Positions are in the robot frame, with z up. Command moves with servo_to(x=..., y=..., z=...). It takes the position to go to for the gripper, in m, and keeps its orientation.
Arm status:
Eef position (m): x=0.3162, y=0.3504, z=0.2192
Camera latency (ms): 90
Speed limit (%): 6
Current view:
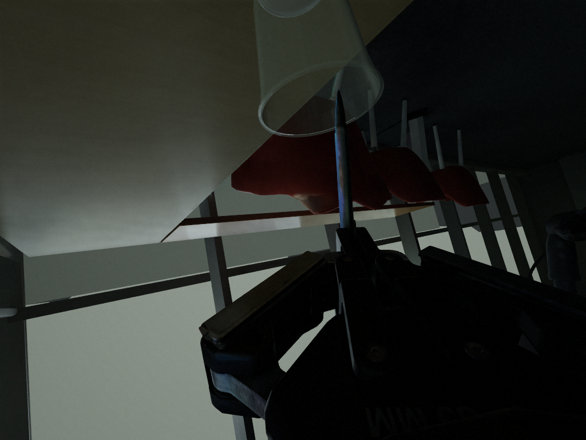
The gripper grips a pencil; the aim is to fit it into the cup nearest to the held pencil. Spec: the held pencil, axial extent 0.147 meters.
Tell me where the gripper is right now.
x=0.3162, y=0.3504, z=0.2192

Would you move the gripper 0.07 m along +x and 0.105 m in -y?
servo_to(x=0.3862, y=0.2454, z=0.2192)

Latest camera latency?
90 ms
